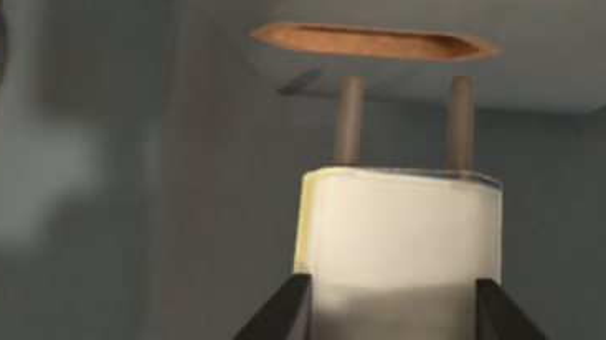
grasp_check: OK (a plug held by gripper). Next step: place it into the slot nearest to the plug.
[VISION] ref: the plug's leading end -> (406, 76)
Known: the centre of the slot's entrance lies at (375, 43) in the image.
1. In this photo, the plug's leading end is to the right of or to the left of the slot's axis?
Right
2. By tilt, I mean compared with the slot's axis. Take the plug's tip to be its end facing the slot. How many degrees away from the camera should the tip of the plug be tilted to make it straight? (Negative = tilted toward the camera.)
-10.2°
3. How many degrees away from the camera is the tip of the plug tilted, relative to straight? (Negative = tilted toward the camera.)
10.2°
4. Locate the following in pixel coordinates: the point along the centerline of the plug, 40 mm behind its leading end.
(393, 305)
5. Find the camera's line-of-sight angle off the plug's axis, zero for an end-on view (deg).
68.7 degrees
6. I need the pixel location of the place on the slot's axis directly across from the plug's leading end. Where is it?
(373, 75)
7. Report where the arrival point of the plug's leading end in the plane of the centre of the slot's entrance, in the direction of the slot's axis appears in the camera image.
(409, 44)
